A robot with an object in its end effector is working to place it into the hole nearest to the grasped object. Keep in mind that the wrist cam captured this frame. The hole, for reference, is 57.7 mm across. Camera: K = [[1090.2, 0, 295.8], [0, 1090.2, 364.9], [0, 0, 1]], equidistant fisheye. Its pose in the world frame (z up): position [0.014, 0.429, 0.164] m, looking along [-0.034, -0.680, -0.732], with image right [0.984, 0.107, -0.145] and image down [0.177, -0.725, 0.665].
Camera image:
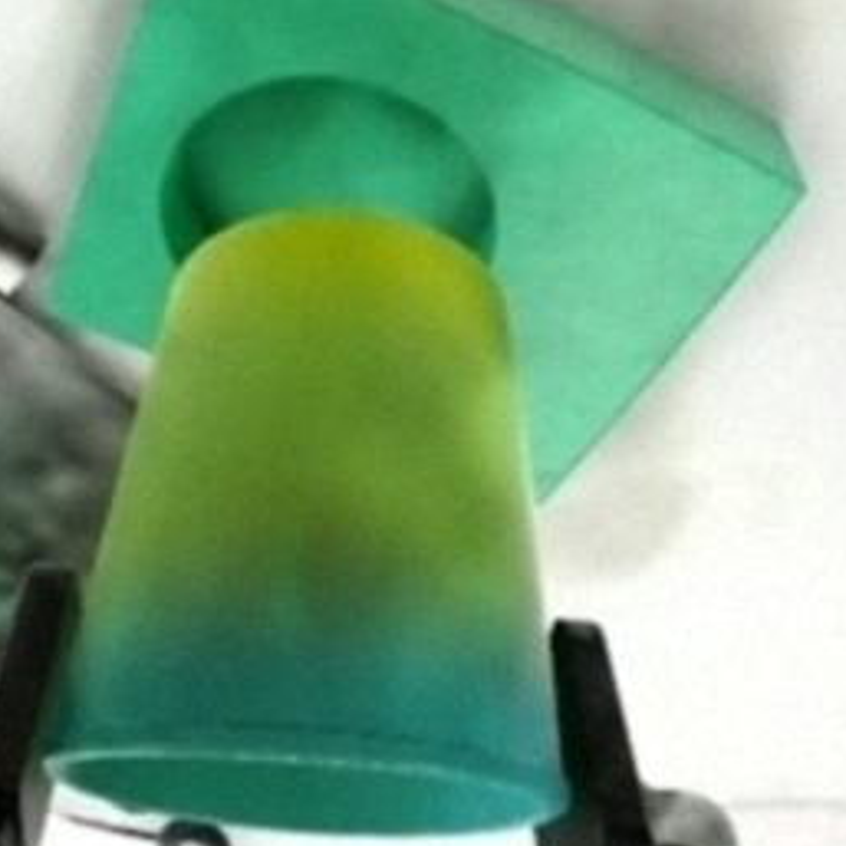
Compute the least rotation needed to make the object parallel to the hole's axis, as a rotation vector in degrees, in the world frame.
[-16, -5, 0]
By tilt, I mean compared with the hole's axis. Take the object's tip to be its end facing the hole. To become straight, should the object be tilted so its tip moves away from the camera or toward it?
It should be tilted so its tip moves away from the camera.
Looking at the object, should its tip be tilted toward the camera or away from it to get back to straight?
away
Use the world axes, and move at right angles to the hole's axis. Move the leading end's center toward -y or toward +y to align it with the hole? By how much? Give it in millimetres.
0 mm
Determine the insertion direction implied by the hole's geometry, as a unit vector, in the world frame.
[0.00, 0.00, -1.00]
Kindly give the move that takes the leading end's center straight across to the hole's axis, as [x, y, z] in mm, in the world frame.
[-4.8, -0.3, 0.0]
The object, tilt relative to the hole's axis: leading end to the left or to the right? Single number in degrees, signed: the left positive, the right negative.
6
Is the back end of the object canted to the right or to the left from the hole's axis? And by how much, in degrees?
6° right
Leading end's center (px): [340, 306]
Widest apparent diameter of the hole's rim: 340 px
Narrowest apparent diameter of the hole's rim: 277 px
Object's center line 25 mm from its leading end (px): [329, 452]
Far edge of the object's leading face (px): [318, 387]
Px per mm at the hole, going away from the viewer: 4.8
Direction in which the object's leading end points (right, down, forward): [0.08, -0.85, 0.51]
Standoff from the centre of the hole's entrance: 20 mm
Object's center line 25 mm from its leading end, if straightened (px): [319, 421]
